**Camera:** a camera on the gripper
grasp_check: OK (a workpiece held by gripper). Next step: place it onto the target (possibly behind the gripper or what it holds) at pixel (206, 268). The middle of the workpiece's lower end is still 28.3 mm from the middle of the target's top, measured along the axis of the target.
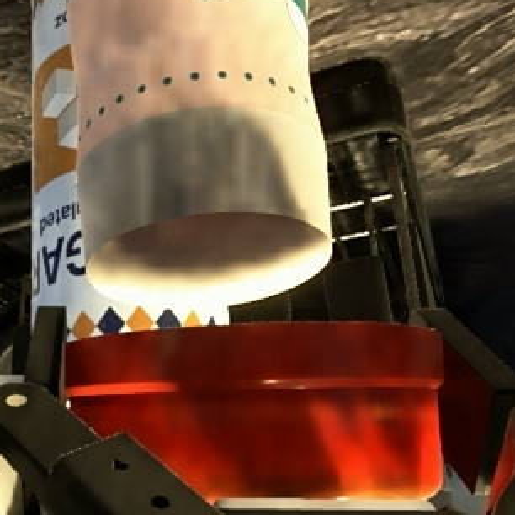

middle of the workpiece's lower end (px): (242, 343)
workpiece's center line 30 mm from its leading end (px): (249, 490)
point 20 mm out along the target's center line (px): (212, 342)
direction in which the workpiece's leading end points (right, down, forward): [-0.02, -0.99, 0.16]
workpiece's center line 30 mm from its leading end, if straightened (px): (256, 490)
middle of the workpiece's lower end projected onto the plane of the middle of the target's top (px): (229, 221)
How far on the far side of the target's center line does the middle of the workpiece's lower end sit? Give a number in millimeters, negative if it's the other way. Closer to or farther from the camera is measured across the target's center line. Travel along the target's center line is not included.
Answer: -26.0
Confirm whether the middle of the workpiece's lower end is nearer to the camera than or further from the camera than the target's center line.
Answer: nearer
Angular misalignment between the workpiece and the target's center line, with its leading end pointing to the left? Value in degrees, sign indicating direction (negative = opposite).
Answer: -3
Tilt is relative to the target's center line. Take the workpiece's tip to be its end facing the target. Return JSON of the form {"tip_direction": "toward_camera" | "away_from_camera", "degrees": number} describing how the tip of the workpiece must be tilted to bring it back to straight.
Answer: {"tip_direction": "away_from_camera", "degrees": 10}
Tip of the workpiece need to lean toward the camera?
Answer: No
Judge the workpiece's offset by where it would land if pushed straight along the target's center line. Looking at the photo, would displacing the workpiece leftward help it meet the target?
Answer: Yes
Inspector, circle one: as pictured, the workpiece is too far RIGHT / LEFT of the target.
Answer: Right
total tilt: 11 degrees
